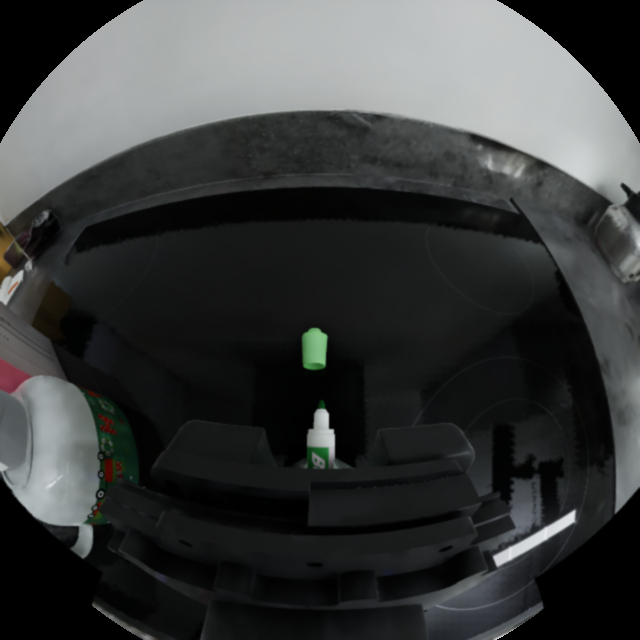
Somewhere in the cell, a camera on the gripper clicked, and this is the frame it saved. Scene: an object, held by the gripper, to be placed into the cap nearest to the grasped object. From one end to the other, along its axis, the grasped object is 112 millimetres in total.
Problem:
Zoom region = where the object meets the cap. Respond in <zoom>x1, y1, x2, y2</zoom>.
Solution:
<zoom>240, 330, 390, 480</zoom>
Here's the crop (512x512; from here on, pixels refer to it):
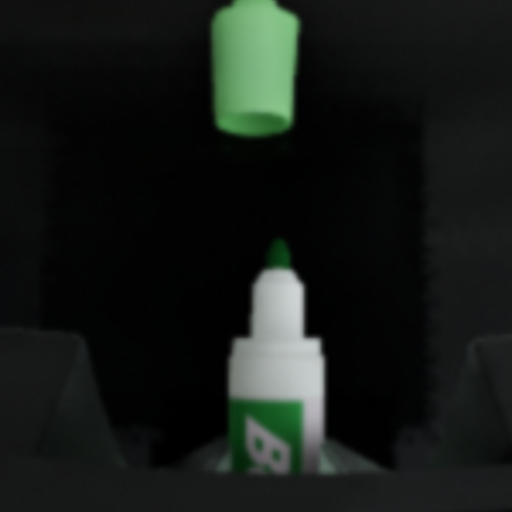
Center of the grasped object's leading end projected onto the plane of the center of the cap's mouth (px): (279, 113)

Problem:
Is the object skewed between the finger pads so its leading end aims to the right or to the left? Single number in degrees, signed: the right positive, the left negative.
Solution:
0.1
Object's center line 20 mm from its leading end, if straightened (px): (278, 343)
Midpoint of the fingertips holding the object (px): (271, 456)
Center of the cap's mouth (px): (252, 123)
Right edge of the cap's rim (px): (287, 124)
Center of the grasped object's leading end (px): (278, 239)
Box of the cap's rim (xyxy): [218, 112, 287, 134]
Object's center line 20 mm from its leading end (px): (277, 343)
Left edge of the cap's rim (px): (218, 123)

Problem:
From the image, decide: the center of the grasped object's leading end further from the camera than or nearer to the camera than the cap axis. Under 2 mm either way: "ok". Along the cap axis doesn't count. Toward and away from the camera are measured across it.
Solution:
Nearer

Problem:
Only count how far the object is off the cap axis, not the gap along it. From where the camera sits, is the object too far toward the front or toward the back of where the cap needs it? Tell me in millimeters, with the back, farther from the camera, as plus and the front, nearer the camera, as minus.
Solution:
-6.3 mm
